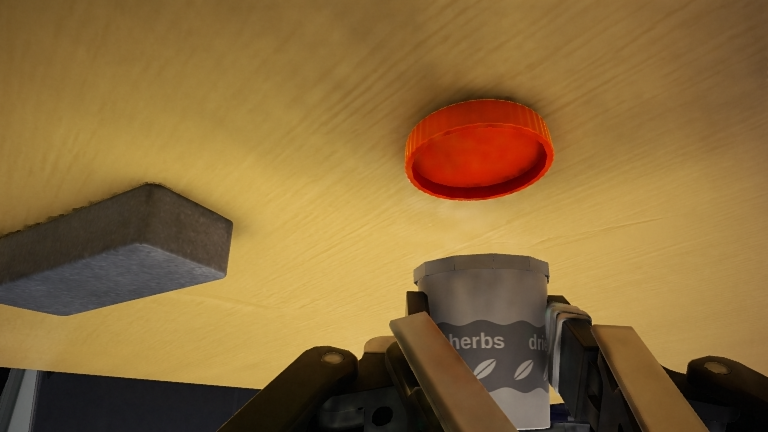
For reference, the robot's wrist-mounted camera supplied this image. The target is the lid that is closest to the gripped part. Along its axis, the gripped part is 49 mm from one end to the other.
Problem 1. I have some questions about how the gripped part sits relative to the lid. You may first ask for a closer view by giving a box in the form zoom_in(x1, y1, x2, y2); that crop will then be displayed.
zoom_in(240, 10, 630, 400)
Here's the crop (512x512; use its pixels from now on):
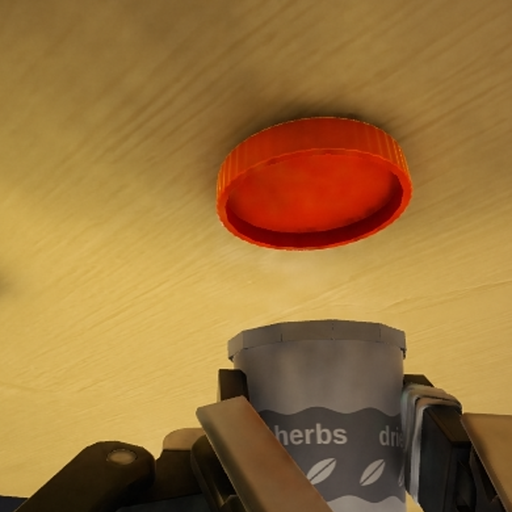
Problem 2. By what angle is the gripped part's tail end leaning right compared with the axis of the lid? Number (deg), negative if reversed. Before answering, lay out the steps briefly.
Leading end at (315, 341)
30 mm back along its center line: (322, 461)
If it were straight, that would be at (326, 459)
The difference has a component of 4.3 px left
At about 4.18 px/mm, that's 4.3 / 4.18 = 1.0 mm
Its tail end leans asin(1.0 / 30) = 2° that way, so its leading end points right
Answer: -2
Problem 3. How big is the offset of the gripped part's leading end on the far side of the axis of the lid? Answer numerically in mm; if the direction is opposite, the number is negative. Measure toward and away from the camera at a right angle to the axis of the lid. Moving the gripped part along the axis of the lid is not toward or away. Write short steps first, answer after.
Leading end at (315, 341), lid at (312, 206)
Gap along the axis ≈ 34.5 mm
Pushed straight in, it lands at (304, 226)
Its miss has a component of 19.3 px to the far side
Scale that way ≈ 1.83 px/mm
Offset = 19.3 / 1.83 = 10.5 mm
Answer: +10.5
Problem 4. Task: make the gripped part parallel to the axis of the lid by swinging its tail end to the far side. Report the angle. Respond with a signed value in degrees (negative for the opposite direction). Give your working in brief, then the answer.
Leading end at (315, 341)
30 mm back along its center line: (322, 461)
If it were straight, that would be at (326, 459)
The difference has a component of 2.8 px to the far side
At about 0.77 px/mm, that's 2.8 / 0.77 = 3.6 mm
Its tail end leans asin(3.6 / 30) = 7° that way, so its leading end points to the near side
Answer: -7
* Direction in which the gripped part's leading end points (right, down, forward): [0.01, -0.95, 0.33]
